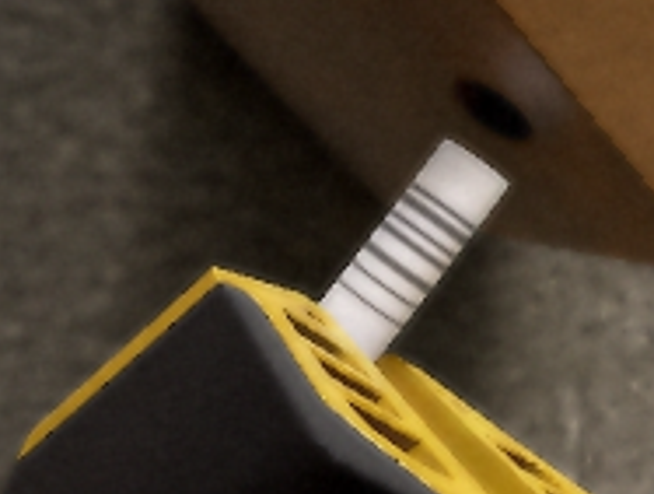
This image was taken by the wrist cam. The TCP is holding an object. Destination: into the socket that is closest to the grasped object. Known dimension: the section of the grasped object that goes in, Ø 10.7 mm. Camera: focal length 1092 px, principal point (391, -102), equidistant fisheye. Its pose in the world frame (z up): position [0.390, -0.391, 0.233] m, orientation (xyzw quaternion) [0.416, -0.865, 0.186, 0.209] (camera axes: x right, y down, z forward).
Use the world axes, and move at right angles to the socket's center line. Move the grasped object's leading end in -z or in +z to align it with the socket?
-z

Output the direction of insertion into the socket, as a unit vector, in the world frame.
[0.11, -0.99, 0.00]

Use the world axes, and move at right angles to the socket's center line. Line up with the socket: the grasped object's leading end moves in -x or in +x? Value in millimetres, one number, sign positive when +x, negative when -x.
0

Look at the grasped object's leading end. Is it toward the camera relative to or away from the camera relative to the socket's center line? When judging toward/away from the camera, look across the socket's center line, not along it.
toward

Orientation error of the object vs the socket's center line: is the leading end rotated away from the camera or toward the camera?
toward

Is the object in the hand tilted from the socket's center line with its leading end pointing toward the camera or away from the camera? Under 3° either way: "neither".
toward

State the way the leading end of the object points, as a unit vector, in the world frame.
[0.22, -0.95, 0.23]

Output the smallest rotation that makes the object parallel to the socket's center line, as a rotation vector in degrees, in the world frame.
[13, 1, -7]

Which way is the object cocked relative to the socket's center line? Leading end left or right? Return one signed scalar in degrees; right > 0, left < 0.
1

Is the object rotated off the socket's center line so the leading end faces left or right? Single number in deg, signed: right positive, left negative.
1
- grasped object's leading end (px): (476, 162)
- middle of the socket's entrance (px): (491, 110)
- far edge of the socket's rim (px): (482, 125)
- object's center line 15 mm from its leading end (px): (410, 250)
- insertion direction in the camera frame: [0.58, -0.67, 0.47]
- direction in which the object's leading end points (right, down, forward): [0.60, -0.76, 0.23]
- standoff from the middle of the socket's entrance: 9 mm
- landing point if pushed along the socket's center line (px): (513, 110)
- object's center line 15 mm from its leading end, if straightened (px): (414, 248)
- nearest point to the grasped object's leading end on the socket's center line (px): (455, 160)
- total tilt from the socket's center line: 15°
